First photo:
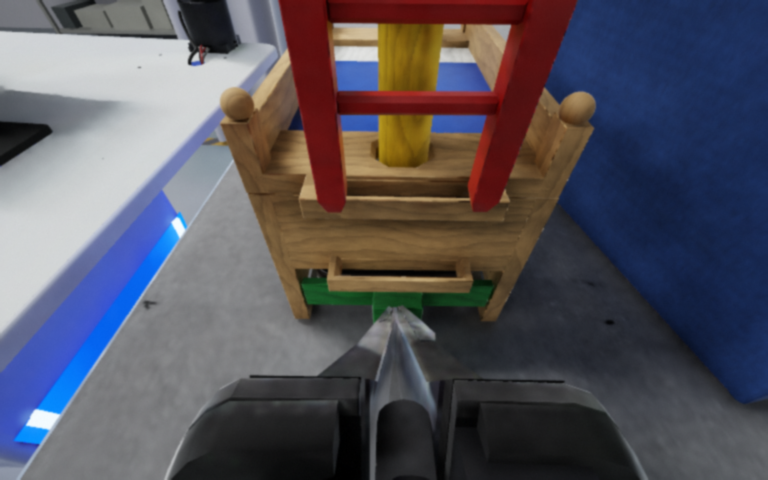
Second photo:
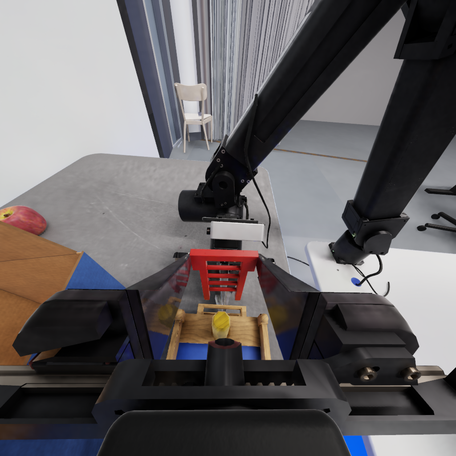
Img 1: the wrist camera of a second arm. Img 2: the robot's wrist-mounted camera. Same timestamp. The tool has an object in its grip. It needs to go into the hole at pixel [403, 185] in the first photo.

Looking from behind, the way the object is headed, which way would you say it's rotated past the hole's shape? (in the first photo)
Counterclockwise.
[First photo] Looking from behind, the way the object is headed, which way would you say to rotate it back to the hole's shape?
Clockwise.
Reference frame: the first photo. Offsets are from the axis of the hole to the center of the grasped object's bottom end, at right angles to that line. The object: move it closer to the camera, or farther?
Farther
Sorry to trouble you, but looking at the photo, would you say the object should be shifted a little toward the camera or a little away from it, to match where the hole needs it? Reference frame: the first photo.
away
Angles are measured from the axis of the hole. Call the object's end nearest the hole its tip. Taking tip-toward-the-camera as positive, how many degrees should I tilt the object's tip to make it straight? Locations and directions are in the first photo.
3 degrees
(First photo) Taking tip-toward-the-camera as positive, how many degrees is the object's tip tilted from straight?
-3 degrees
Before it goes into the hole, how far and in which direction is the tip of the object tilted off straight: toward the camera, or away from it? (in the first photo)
3° away from the camera
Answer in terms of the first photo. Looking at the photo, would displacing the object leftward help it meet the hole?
Yes
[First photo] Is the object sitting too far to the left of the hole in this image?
No
